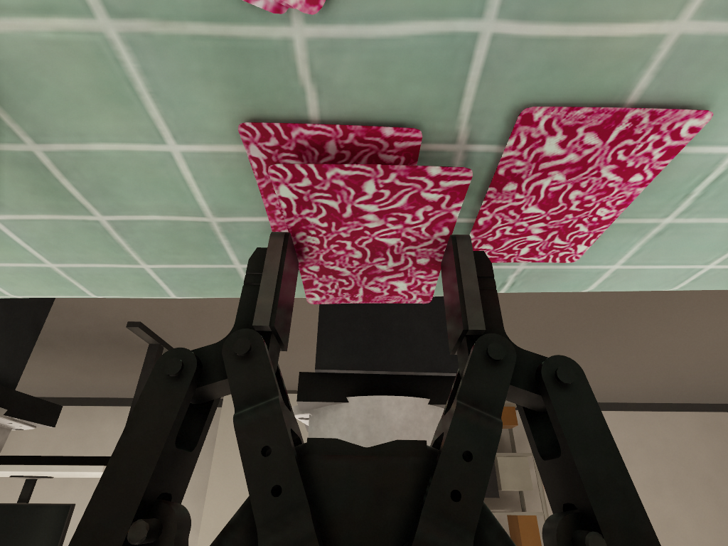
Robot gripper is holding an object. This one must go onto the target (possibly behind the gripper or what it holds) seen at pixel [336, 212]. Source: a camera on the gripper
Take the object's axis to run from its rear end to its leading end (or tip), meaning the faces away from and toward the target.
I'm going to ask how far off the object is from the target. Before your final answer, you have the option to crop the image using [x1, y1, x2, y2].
[230, 10, 640, 420]
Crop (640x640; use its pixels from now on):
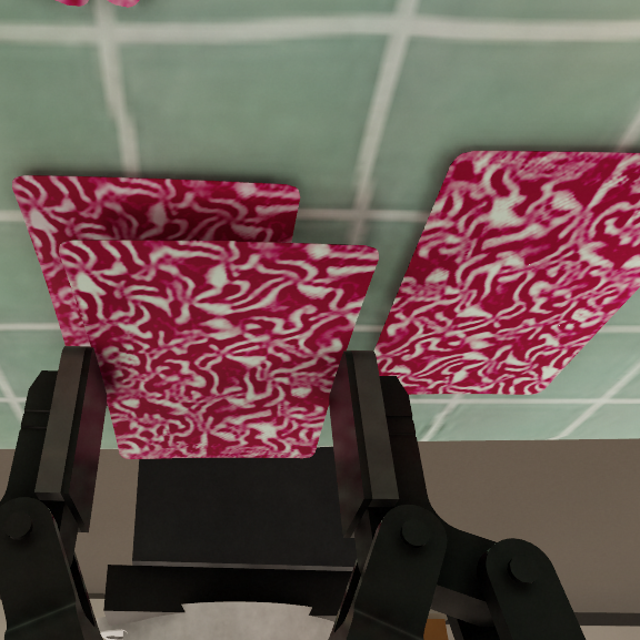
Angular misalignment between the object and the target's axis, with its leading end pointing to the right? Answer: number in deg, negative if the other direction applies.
1
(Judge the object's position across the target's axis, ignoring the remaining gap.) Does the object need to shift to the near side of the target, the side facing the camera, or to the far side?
far
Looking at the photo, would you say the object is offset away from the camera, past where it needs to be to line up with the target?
No
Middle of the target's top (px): (166, 315)
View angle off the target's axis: 52 degrees
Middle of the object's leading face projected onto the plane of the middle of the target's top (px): (218, 308)
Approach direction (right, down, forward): [0.01, -0.87, 0.49]
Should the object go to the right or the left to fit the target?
It should go to the left.
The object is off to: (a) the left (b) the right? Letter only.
b
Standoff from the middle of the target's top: 18.0 mm
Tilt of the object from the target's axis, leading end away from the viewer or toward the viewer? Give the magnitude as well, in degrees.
0 degrees
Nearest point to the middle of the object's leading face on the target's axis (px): (163, 375)
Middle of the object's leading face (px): (218, 368)
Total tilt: 1 degree
